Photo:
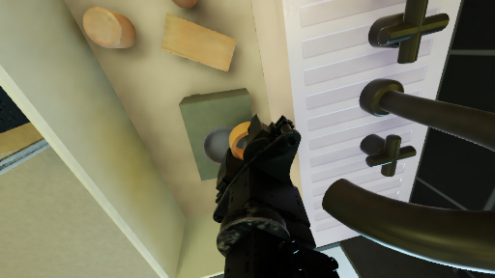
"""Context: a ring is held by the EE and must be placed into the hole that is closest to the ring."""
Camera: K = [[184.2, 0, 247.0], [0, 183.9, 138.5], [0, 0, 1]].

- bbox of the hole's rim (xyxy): [204, 128, 243, 163]

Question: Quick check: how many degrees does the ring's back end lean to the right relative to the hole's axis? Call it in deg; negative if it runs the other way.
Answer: 4
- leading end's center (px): (247, 137)
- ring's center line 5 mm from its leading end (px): (249, 140)
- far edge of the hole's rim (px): (227, 163)
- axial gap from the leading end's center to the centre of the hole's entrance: 10.1 mm
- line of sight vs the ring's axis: 39°

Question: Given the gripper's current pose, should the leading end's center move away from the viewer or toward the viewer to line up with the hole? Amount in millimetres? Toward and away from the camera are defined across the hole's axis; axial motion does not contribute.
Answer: away, 11.0 mm

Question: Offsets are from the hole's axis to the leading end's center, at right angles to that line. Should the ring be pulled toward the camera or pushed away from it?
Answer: pushed
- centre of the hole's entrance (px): (224, 146)
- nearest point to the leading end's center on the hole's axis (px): (224, 151)
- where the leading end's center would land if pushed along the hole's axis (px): (246, 133)

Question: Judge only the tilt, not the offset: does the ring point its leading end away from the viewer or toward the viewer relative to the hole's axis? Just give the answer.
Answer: toward

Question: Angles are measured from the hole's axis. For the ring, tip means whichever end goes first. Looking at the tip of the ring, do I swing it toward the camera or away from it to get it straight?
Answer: Away
